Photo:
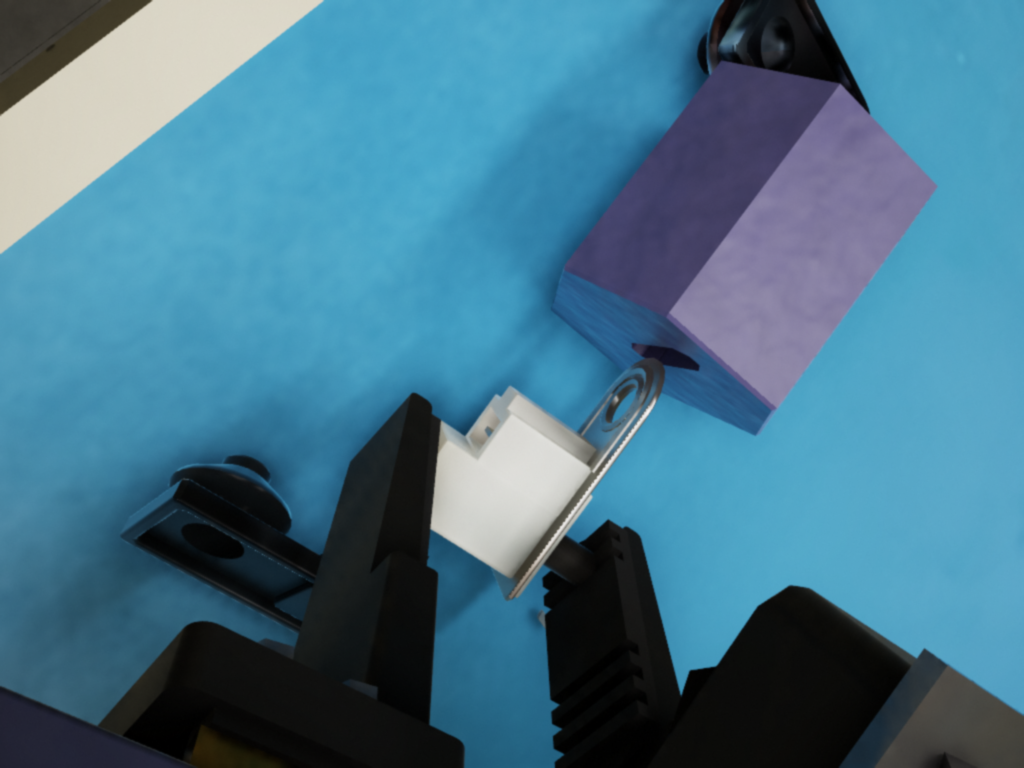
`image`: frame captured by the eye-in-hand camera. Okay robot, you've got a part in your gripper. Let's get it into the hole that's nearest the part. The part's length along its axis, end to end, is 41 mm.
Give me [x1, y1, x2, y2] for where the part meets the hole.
[400, 270, 770, 640]
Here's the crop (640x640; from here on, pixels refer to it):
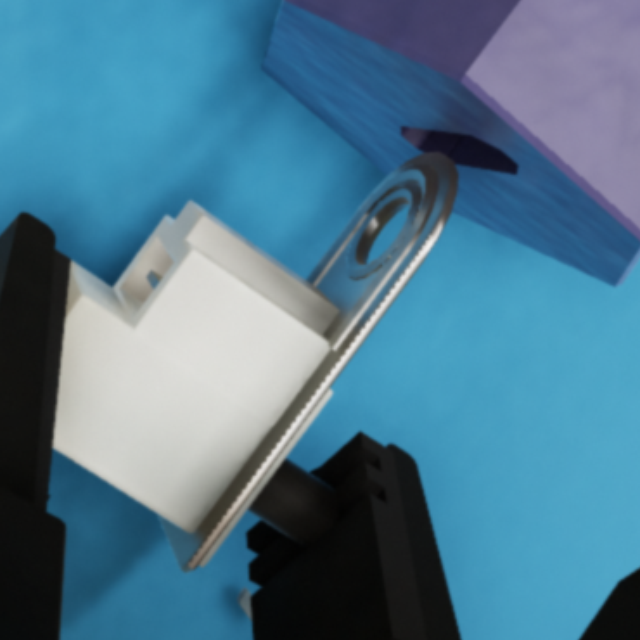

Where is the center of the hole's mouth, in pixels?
(455, 149)

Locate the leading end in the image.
(446, 156)

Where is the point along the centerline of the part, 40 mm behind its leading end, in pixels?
(173, 525)

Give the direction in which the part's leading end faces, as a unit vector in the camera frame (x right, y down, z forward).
[0.59, -0.81, -0.07]

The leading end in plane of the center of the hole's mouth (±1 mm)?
yes

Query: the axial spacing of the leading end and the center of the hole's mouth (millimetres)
0 mm

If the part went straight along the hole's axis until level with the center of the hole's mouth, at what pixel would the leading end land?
(449, 152)

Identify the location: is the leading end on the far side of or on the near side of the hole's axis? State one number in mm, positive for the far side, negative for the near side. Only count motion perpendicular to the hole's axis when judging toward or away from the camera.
3

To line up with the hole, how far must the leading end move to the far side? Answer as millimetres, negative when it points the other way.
-3

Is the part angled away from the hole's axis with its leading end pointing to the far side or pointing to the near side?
near side

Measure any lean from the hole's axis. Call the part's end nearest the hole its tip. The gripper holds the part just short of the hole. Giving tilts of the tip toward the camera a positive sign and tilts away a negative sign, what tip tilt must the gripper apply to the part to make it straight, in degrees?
-9°
